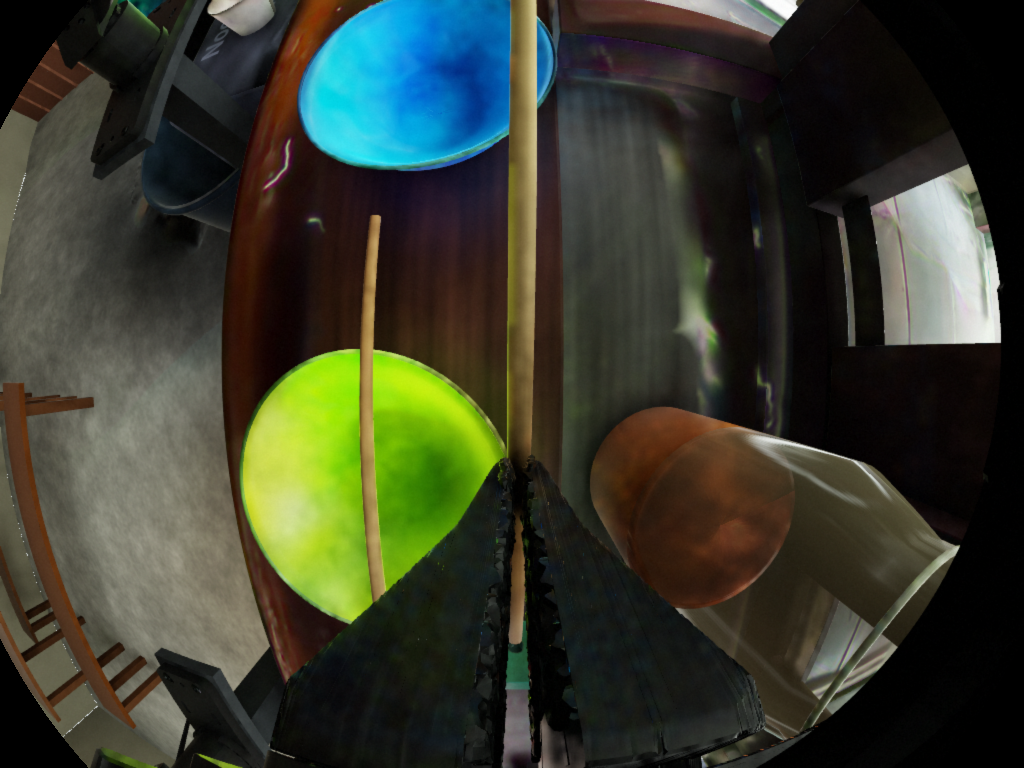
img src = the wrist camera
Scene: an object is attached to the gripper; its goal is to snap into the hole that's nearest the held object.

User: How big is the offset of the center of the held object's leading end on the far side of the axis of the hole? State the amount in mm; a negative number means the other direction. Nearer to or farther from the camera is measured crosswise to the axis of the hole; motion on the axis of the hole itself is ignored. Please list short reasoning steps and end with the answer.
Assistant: Leading end at [515, 638], hole at [515, 646]
Gap along the axis ≈ 21.1 mm
Pushed straight in, it lands at [514, 652]
Its miss has a component of 6.7 px to the near side
Scale that way ≈ 1.73 px/mm
Offset = 6.7 / 1.73 = 3.9 mm
Final answer: -3.9

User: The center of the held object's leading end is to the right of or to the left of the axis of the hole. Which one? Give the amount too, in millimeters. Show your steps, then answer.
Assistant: Leading end at [515, 638], hole at [515, 646]
Gap along the axis ≈ 21.1 mm
Pushed straight in, it lands at [514, 652]
Its miss has a component of 1.0 px left
Scale that way ≈ 1.99 px/mm
Offset = 1.0 / 1.99 = 0.5 mm
Final answer: left, 0.5 mm
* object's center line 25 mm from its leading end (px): [515, 616]
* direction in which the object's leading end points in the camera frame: [0.00, 0.86, 0.52]
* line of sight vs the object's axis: 22 deg
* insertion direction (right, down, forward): [0.00, 0.86, 0.51]
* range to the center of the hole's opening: 21.4 cm
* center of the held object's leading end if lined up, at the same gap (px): [516, 630]
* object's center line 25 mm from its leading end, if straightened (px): [515, 616]
